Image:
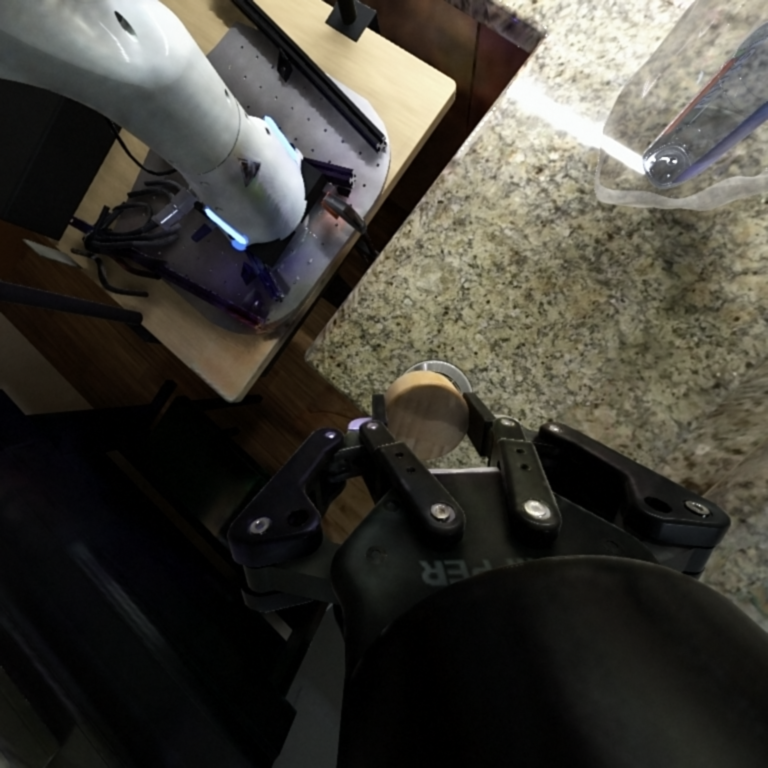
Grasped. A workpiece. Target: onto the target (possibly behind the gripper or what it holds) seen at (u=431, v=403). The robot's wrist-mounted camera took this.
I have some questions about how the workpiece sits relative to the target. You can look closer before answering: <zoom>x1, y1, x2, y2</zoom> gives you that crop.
<zoom>350, 320, 490, 460</zoom>
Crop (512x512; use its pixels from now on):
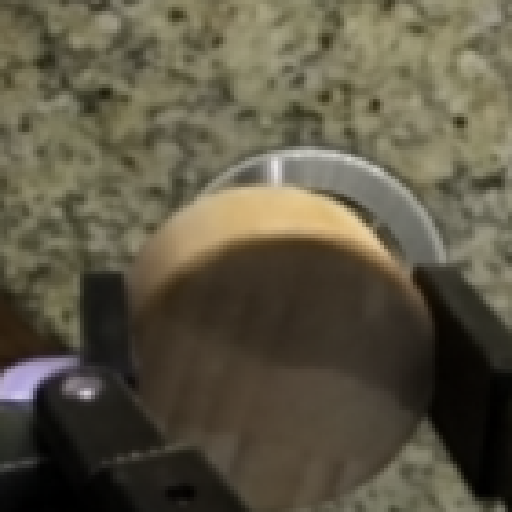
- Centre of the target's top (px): (297, 305)
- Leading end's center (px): (256, 319)
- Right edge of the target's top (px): (417, 307)
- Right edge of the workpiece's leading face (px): (397, 308)
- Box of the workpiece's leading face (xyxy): [115, 183, 397, 442]
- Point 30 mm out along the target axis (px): (293, 319)
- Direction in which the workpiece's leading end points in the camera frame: [-0.04, -0.33, 0.94]
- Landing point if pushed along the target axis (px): (261, 311)

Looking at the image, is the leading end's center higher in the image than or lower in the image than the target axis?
Lower

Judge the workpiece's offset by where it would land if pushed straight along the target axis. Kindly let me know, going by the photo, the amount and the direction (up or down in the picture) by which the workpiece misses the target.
Down, 1.3 mm

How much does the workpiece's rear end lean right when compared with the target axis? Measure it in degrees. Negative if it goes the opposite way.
13

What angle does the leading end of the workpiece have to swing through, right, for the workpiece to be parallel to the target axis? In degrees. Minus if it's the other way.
13

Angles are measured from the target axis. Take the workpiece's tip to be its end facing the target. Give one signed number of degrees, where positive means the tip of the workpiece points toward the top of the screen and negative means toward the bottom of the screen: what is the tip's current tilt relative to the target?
19

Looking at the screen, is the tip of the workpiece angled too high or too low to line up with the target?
Too high

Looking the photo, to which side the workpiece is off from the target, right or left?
Left

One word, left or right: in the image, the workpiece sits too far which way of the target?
left
